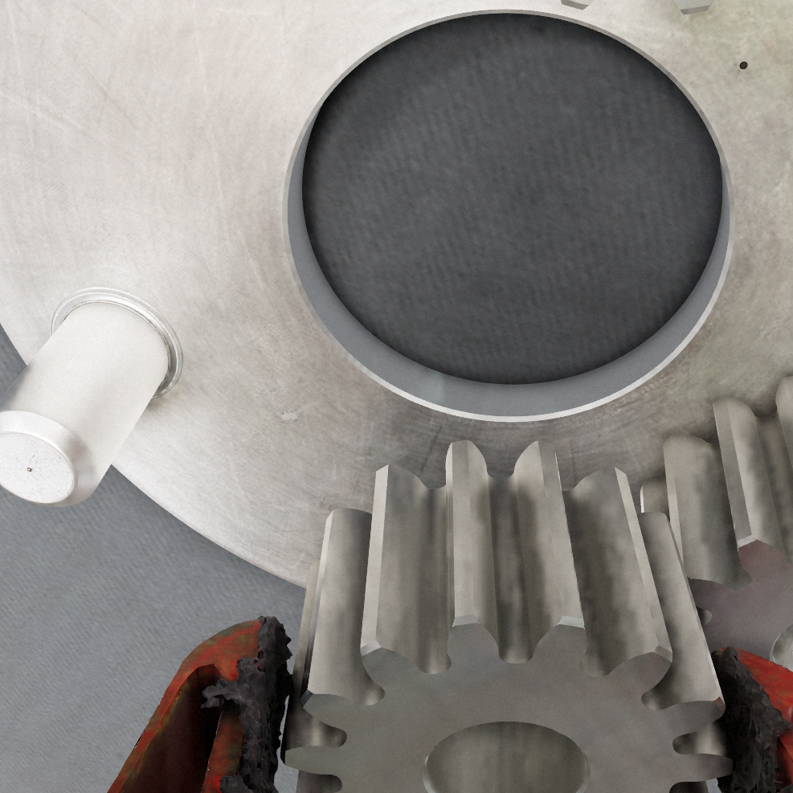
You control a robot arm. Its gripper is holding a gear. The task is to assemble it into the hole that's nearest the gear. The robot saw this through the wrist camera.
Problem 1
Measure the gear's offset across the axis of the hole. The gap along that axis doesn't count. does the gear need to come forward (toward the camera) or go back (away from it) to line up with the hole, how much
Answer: forward, 31 mm
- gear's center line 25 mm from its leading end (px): x=505, y=774
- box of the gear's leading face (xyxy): [310, 437, 680, 703]
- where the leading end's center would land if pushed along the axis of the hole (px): x=507, y=455
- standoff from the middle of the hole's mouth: 2.4 cm

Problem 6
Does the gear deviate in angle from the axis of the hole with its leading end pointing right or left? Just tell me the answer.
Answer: left
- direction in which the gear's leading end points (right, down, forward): [0.03, -0.56, 0.83]
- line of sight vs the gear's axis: 45 degrees
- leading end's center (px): x=493, y=584

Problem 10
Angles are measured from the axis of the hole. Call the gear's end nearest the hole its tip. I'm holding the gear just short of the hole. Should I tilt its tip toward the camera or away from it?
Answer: Toward the camera.
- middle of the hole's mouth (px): x=500, y=244
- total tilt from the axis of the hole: 8 degrees
